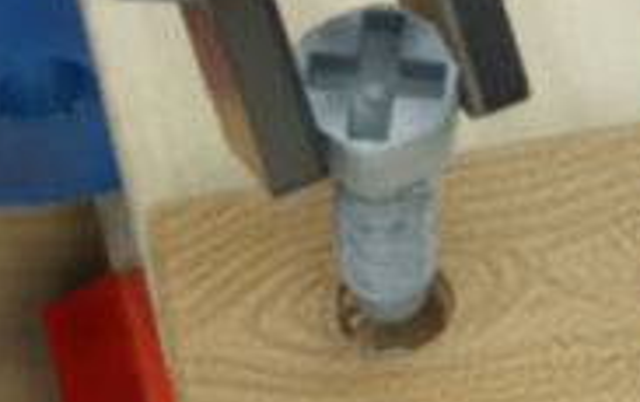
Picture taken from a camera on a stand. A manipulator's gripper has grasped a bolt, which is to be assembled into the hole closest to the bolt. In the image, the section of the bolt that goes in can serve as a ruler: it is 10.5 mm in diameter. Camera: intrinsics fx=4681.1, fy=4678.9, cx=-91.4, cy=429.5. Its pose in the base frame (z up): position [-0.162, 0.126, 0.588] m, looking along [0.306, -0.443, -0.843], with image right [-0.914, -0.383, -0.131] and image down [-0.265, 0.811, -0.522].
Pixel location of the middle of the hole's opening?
(392, 302)
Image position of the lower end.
(390, 292)
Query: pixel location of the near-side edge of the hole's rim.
(396, 351)
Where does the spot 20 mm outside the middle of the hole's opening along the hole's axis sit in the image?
(384, 205)
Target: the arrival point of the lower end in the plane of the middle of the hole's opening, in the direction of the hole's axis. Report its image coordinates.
(391, 302)
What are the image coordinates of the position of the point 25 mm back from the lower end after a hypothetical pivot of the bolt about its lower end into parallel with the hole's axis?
(380, 168)
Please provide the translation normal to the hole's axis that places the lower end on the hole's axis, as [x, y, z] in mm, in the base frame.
[-0.2, 0.0, 0.0]
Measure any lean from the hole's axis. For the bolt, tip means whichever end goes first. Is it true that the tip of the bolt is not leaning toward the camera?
Yes
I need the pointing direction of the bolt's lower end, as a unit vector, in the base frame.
[0.06, -0.11, -0.99]
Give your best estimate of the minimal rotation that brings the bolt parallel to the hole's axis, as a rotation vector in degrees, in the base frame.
[7, 3, 0]
